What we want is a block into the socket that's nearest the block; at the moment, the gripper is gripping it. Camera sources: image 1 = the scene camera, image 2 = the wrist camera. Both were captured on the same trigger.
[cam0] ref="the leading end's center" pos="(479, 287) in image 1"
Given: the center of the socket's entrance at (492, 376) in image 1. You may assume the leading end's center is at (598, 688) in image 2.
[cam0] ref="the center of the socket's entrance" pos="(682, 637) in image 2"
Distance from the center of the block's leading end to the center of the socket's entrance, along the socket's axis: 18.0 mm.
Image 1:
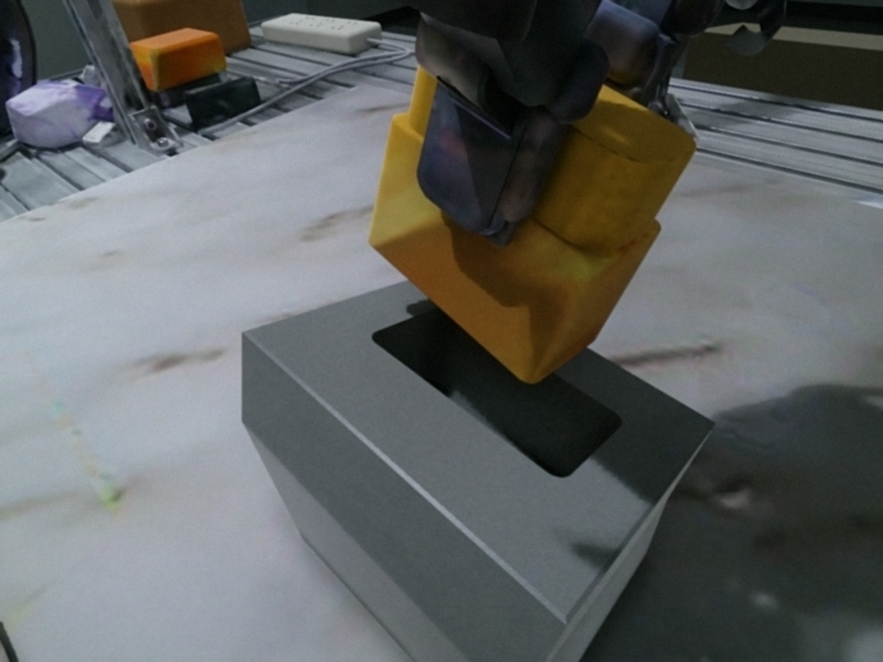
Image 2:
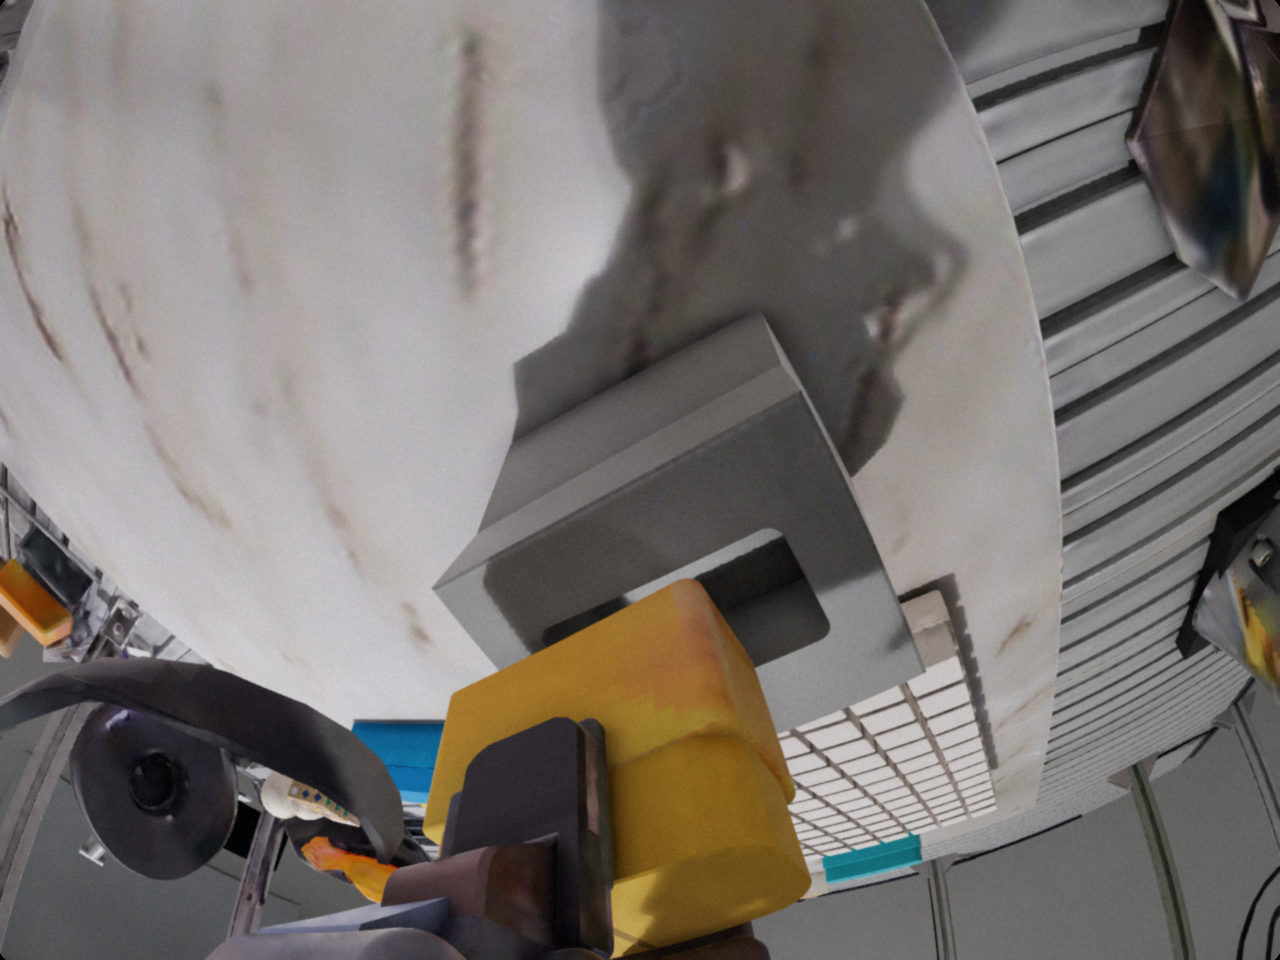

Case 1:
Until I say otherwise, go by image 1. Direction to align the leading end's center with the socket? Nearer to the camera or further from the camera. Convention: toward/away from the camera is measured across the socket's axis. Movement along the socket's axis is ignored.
Nearer
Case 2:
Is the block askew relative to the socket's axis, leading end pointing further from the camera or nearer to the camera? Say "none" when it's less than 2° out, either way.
Further
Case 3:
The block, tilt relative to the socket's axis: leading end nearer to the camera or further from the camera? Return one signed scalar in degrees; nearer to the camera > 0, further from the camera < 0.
-11
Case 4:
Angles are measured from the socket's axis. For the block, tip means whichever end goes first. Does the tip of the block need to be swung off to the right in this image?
Yes.
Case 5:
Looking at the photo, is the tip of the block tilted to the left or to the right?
To the left.
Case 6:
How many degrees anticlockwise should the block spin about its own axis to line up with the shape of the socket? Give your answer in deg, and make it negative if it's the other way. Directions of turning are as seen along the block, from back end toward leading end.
1
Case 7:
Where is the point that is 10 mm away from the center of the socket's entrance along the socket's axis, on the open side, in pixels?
(502, 347)
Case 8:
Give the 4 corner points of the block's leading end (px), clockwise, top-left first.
(362, 239), (442, 212), (600, 337), (529, 389)
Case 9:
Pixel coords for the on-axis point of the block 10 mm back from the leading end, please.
(489, 259)
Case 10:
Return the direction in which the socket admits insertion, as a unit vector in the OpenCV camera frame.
[-0.20, 0.82, 0.53]
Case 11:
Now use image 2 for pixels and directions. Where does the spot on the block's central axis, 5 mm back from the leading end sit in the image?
(599, 704)
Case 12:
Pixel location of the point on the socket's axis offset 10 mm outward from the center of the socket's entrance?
(679, 663)
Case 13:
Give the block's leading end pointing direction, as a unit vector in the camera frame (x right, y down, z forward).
[-0.08, -0.38, 0.92]
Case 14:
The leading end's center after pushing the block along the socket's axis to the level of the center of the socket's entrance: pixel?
(612, 640)
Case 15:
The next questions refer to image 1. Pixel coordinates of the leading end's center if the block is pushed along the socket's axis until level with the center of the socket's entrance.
(464, 339)
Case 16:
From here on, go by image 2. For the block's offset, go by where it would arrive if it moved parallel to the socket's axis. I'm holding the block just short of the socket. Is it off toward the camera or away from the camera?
It's off away from the camera.
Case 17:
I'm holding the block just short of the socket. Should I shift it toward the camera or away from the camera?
I should shift it toward the camera.
